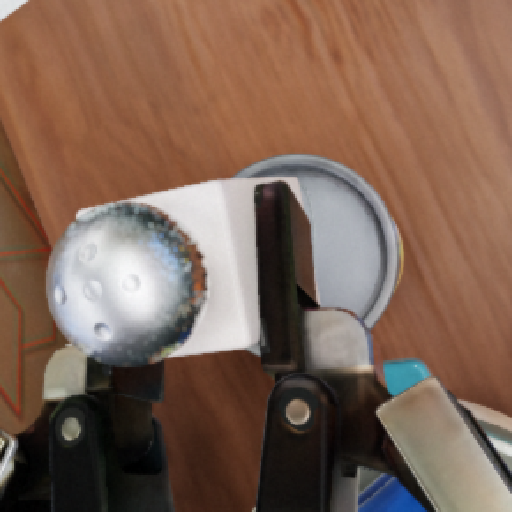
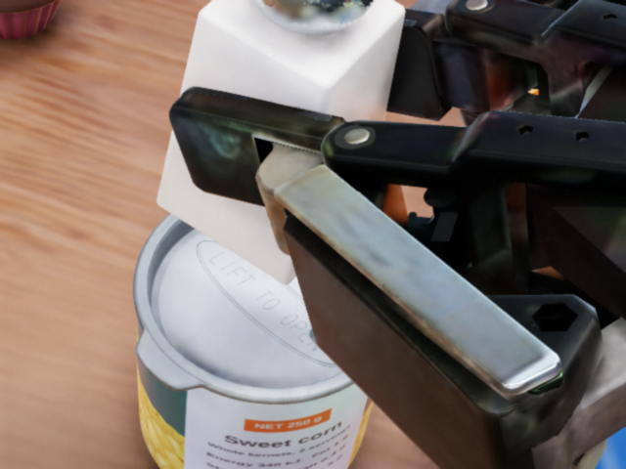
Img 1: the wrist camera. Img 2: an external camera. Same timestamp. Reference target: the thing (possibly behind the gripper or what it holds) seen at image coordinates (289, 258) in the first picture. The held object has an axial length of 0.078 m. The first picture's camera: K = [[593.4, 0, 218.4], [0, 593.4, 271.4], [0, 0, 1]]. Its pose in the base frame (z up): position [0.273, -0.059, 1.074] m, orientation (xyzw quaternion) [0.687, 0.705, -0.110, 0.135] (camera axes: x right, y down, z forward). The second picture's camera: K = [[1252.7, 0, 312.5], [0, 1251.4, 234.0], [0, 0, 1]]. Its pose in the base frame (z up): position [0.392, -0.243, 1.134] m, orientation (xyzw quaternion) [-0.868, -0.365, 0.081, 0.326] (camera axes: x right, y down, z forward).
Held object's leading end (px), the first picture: (245,255)
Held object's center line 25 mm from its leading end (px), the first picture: (215,262)
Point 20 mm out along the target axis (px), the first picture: (272,259)
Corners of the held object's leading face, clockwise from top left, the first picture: (173,203), (298,176), (322,311), (196,328)
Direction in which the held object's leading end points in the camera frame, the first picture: [0.32, -0.09, 0.94]
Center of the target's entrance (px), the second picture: (270,283)
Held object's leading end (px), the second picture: (265,198)
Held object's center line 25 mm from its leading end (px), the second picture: (281,122)
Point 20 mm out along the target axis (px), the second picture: (276,231)
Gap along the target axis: 33.8 mm
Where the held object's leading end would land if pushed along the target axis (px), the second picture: (256,289)
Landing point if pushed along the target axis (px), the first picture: (277,255)
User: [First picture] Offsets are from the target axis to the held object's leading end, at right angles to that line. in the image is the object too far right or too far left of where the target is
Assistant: too far left
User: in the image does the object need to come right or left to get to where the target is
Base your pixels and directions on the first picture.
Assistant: right
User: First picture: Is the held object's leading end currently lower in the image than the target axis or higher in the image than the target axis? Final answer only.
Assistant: Higher
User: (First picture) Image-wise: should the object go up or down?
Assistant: Down
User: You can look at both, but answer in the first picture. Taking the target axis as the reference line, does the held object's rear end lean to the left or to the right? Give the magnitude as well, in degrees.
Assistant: 1 degree right
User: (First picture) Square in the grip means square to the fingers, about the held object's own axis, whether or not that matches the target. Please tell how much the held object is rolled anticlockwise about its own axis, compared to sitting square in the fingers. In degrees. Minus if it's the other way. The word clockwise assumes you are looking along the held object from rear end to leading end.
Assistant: 0
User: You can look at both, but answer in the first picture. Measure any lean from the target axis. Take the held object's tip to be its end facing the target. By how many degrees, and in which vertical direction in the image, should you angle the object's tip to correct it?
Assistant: 3° down
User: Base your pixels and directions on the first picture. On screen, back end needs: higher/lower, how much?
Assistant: Higher, 3°
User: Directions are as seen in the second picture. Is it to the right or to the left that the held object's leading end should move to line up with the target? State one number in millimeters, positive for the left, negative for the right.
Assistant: -3.3
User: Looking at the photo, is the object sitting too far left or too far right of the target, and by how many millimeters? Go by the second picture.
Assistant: Too far left, 3.3 mm
